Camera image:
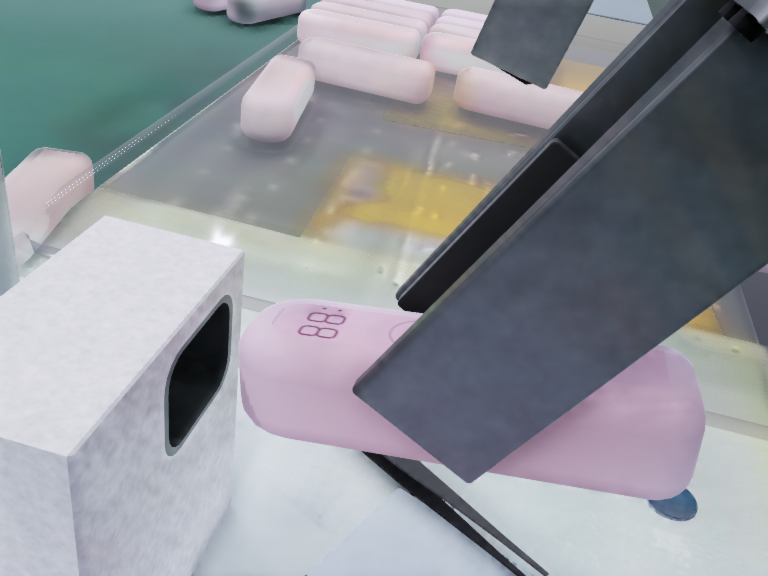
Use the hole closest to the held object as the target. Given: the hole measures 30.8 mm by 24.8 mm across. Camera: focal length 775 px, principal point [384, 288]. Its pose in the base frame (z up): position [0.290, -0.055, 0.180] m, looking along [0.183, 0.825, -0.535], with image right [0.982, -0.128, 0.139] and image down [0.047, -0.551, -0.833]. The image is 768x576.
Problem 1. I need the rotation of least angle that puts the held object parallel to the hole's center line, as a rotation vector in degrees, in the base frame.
[3, 7, 0]
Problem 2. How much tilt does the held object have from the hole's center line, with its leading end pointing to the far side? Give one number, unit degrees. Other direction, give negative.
+4.8
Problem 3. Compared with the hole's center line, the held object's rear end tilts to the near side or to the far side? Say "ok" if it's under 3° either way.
near side
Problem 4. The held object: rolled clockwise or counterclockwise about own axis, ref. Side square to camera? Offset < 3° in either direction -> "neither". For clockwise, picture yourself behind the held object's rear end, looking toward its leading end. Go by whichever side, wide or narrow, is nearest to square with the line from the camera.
counterclockwise
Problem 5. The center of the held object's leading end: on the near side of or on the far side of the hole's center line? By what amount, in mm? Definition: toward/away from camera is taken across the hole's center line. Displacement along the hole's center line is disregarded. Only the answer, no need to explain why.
far side, 4.2 mm
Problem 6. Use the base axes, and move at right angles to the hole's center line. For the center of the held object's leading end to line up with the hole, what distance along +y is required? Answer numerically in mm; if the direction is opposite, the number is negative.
-6.6
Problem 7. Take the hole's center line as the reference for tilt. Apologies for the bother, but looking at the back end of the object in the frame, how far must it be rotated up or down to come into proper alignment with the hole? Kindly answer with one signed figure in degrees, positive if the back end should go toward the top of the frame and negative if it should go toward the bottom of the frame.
-6.0°
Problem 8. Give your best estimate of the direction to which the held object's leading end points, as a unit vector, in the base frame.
[-0.93, 0.35, -0.13]
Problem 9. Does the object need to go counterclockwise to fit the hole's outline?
Yes
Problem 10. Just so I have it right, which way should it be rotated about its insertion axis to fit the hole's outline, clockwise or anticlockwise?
Anticlockwise
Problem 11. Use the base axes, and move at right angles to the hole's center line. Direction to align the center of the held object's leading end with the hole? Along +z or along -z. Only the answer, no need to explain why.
-z
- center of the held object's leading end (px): [246, 357]
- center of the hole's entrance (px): [200, 372]
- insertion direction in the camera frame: [-0.96, -0.24, 0.13]
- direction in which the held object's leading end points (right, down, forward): [-0.97, -0.12, 0.19]
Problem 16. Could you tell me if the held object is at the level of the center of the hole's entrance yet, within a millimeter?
no
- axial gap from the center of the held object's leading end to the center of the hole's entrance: 7.8 mm
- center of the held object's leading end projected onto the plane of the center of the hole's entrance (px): [214, 349]
